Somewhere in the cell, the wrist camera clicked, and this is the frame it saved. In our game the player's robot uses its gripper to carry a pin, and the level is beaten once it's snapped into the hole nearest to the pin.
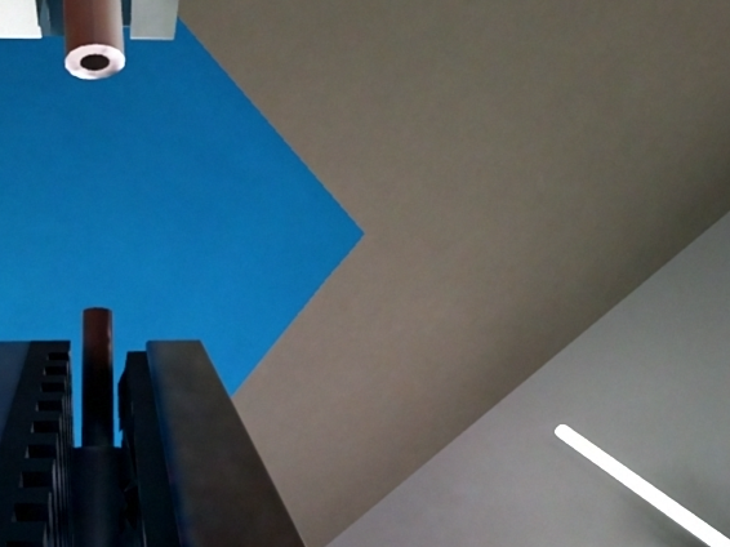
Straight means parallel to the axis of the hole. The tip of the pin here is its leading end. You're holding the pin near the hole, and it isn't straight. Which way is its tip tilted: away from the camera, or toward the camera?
away
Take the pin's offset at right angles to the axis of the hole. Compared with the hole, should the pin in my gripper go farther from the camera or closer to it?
It should go farther from the camera.
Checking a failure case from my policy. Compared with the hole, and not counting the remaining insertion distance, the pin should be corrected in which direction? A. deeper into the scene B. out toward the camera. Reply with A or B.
A
